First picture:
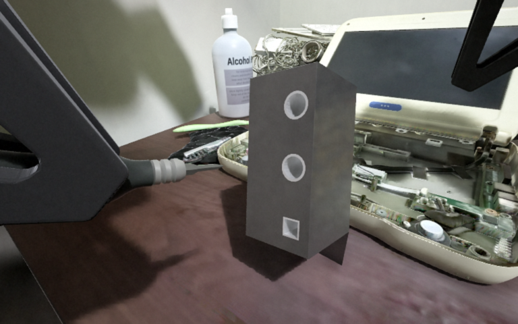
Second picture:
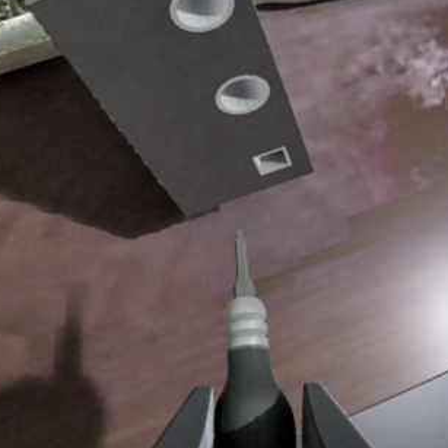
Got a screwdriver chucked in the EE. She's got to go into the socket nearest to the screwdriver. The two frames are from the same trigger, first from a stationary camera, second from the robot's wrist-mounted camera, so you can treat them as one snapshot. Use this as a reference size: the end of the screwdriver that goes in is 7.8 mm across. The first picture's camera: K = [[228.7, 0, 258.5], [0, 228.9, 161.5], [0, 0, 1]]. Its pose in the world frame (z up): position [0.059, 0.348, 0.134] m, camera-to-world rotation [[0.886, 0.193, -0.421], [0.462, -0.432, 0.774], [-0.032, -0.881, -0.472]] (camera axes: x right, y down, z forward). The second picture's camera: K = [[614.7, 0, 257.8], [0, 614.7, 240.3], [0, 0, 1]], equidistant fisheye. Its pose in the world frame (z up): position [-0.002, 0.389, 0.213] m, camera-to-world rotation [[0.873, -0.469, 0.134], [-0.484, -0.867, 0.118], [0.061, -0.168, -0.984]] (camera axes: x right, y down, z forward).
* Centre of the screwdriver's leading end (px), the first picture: (222, 165)
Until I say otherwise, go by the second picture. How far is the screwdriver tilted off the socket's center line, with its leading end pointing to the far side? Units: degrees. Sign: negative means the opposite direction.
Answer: -5
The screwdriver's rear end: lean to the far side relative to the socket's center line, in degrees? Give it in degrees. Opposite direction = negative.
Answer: 5
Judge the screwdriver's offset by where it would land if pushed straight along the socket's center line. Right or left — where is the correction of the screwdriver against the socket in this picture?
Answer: Right
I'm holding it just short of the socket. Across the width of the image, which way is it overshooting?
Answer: To the left.
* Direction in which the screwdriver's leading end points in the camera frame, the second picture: [-0.07, -0.91, 0.41]
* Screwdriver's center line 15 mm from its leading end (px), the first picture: (182, 169)
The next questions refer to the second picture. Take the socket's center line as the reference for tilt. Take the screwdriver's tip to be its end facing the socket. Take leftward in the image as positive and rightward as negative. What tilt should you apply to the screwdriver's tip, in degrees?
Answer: 9°
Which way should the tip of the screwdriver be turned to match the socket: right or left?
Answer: Left
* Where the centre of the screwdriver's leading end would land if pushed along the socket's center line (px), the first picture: (279, 163)
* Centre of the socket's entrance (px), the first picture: (293, 167)
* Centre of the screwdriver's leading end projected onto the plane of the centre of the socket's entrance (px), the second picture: (208, 102)
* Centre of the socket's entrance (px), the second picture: (242, 95)
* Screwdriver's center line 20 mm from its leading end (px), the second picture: (246, 327)
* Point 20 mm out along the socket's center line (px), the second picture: (262, 162)
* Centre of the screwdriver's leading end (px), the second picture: (239, 229)
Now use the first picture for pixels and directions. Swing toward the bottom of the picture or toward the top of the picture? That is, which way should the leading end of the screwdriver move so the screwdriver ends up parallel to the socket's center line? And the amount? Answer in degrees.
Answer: 2° down
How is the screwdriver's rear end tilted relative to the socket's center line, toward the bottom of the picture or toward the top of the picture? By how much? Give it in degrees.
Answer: 2° down
